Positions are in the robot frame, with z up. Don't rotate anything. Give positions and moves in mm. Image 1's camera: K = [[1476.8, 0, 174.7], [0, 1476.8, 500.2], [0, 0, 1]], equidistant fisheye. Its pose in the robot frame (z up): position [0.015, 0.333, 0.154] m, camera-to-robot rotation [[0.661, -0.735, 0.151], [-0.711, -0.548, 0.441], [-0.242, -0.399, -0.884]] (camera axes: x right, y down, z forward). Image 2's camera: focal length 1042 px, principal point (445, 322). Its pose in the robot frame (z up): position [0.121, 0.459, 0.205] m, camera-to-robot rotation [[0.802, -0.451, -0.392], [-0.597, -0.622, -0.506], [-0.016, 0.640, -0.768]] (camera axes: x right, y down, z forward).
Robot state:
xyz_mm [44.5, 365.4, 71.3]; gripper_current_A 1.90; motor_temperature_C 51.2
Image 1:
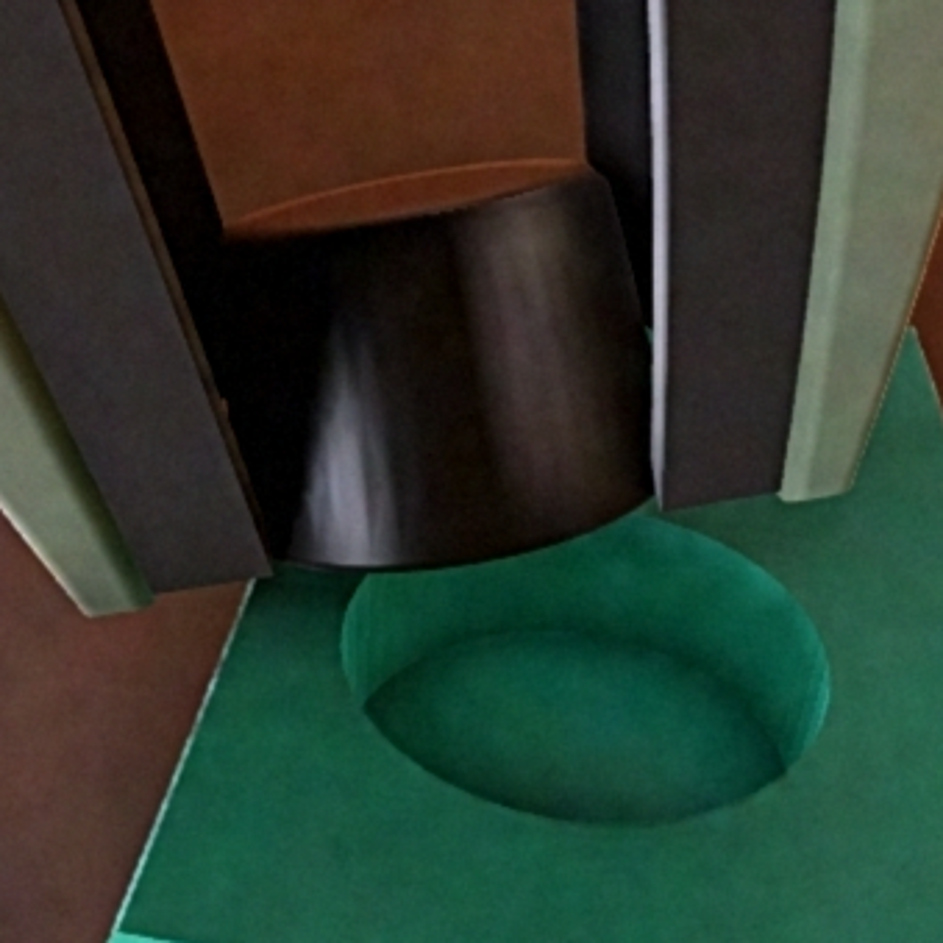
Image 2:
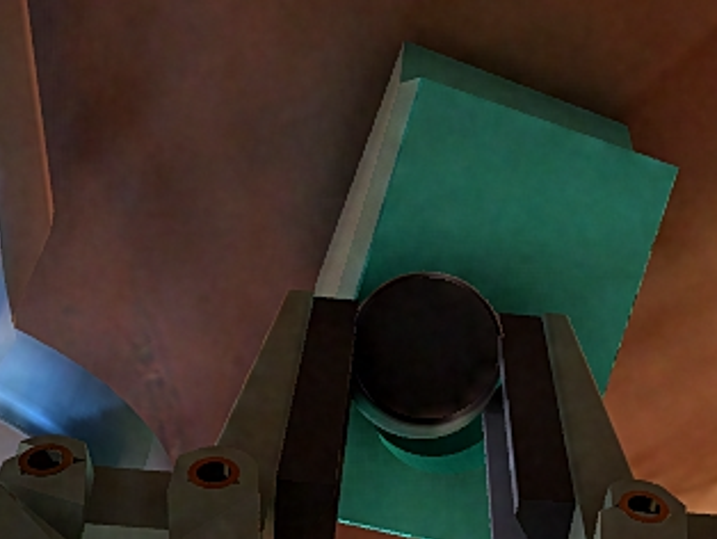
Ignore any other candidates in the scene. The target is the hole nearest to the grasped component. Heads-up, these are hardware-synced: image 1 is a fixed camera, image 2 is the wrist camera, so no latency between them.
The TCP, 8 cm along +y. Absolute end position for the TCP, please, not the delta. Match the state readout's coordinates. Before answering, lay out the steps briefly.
Now at [44.5, 365.4, 71.3]
Move by [0.0, 80.0, 0.0]
x: 44.5 + 0.0 = 44.5
y: 365.4 + 80.0 = 445.4
z: 71.3 + 0.0 = 71.3
Answer: [44.5, 445.4, 71.3]
